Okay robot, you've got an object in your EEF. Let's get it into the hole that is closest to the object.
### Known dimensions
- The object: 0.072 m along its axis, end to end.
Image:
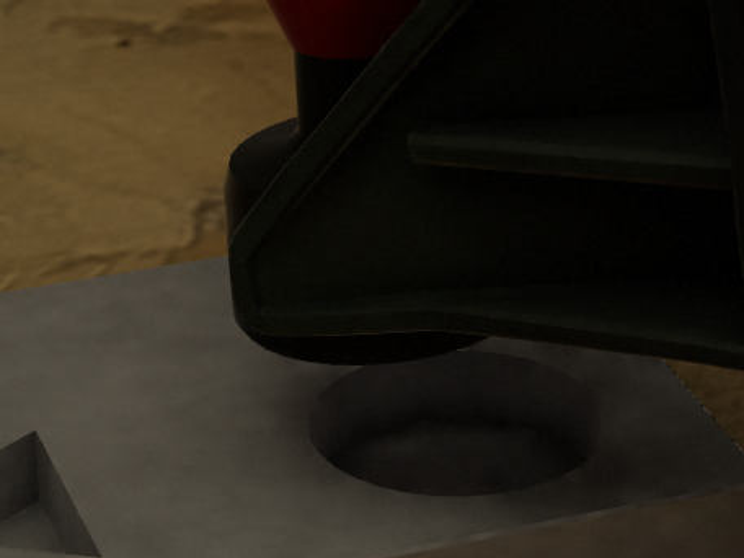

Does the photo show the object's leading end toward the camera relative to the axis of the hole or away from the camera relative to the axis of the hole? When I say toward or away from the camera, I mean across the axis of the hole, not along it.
Toward

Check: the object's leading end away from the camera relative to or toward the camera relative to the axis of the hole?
Toward

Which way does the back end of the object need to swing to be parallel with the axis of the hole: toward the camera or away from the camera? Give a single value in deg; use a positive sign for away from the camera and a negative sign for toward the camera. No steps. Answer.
-4.7

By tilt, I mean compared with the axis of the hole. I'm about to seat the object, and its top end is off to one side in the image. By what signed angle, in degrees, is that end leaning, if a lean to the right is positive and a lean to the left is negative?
-4.6°

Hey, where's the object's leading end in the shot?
(383, 307)

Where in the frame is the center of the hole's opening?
(457, 421)

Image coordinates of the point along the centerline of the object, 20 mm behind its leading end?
(373, 167)

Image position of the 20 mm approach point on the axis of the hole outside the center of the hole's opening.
(460, 292)

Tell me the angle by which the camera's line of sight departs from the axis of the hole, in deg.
58.7

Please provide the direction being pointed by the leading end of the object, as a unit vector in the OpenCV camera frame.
[0.08, 0.90, 0.44]

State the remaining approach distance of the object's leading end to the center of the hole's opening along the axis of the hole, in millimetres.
19.4 mm

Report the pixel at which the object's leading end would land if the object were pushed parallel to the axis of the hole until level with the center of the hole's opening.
(382, 432)
